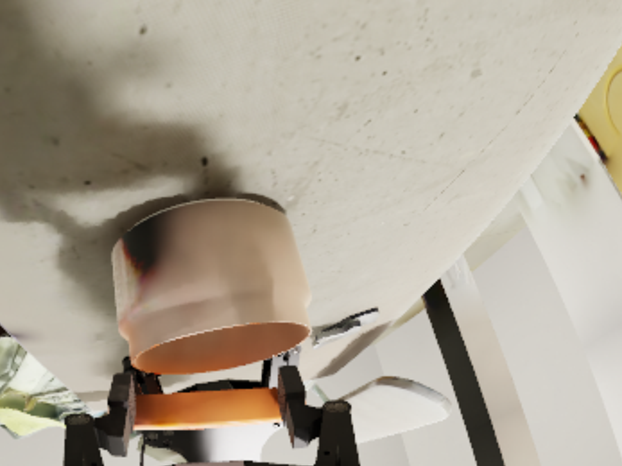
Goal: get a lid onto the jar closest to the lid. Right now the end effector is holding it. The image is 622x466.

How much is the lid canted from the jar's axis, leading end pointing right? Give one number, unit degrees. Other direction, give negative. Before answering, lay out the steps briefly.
Leading end at (206, 398)
10 mm back along its center line: (207, 419)
If it were straight, that would be at (210, 418)
The difference has a component of 2.5 px left
At about 2.2 px/mm, that's 2.5 / 2.2 = 1.1 mm
Its tail end leans asin(1.1 / 10) = 6° that way, so its leading end points right
Final answer: +6
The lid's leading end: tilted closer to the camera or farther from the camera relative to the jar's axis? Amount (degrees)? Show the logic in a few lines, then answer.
If it were straight, the lid would be seen about 81° from end-on
It's seen about 86° from end-on
Its tail end leans 86 - 81 = 5° farther from the camera, so its leading end points closer to the camera
Final answer: closer, 5°
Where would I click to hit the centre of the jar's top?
(222, 352)
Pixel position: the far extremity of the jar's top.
(224, 370)
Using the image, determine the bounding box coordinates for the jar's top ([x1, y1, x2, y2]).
[132, 320, 312, 374]
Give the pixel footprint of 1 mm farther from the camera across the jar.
0.5
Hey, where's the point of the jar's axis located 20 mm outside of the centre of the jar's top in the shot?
(230, 393)
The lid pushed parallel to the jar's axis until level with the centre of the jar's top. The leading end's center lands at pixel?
(200, 361)
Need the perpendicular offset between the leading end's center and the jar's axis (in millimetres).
16.1 mm
